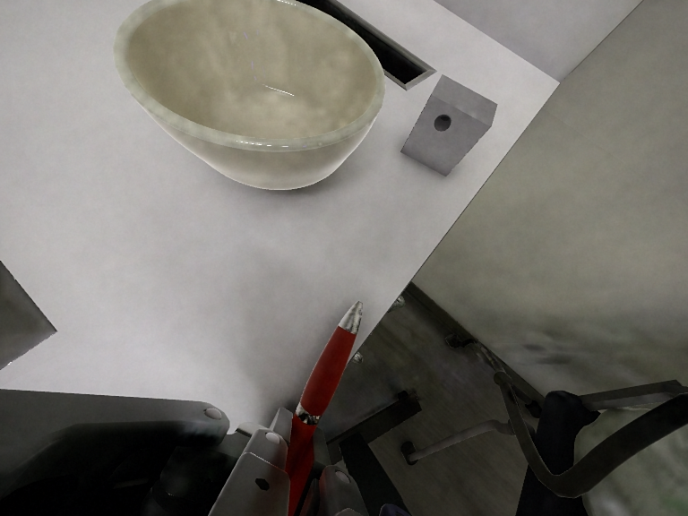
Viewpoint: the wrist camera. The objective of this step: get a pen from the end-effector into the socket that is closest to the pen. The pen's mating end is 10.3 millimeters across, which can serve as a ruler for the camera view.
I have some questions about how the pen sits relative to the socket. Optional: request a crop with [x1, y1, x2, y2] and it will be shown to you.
[250, 30, 580, 360]
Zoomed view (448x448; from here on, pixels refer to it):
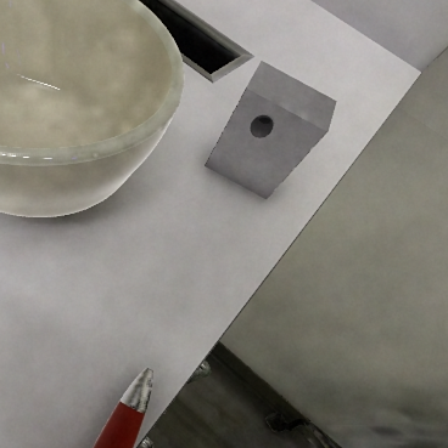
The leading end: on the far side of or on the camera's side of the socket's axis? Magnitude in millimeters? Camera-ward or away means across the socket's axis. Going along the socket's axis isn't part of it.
Far side, 9 mm
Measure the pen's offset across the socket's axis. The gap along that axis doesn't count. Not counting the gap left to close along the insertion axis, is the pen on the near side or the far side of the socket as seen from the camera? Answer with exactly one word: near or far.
far
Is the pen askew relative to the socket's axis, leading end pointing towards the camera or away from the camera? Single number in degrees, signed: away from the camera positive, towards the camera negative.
-12
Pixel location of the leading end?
(149,369)
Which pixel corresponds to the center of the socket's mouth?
(261,126)
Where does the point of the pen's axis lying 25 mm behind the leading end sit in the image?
(119,434)
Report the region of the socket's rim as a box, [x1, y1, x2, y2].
[250, 115, 273, 137]
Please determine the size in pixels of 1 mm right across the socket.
1.8
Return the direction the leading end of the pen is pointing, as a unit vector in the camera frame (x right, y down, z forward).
[0.44, -0.87, 0.20]
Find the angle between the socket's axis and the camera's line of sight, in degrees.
28°
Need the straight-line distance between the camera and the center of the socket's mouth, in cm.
20.0 cm
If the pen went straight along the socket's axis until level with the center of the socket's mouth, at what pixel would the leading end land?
(254,142)
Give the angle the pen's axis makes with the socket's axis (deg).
12°
